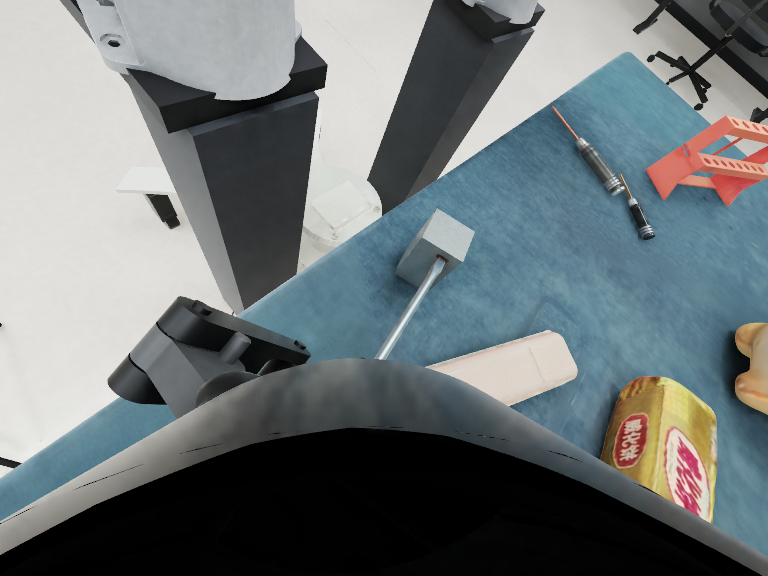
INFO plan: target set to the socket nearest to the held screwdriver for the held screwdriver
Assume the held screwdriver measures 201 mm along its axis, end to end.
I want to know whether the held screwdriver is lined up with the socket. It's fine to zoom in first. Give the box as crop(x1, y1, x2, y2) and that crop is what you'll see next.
crop(380, 210, 480, 310)
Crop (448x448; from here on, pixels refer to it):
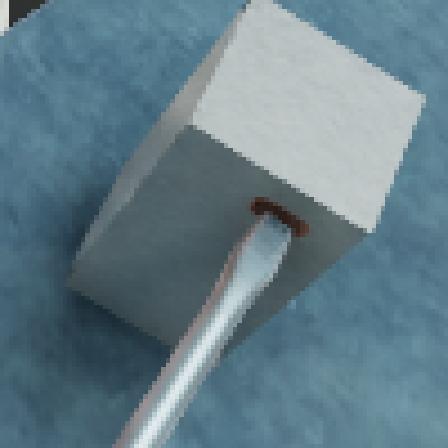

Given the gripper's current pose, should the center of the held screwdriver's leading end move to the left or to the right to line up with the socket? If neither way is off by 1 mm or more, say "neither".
neither

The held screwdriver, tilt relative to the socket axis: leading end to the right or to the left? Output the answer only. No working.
right

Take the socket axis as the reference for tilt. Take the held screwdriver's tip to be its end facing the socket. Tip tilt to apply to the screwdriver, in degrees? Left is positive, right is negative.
+5.4°

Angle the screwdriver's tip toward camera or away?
toward

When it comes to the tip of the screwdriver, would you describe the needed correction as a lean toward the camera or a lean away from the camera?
Toward

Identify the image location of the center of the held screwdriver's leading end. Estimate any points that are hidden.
(279, 222)

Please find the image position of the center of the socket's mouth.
(278, 217)

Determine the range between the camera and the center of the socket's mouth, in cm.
24.1 cm

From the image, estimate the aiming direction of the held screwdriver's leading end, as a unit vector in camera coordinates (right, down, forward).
[0.48, -0.66, 0.57]

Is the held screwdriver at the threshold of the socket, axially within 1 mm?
yes

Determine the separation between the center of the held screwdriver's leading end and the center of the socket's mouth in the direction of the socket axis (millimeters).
1

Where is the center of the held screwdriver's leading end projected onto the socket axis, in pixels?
(277, 220)

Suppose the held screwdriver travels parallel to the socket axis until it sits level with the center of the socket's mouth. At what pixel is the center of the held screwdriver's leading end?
(280, 219)
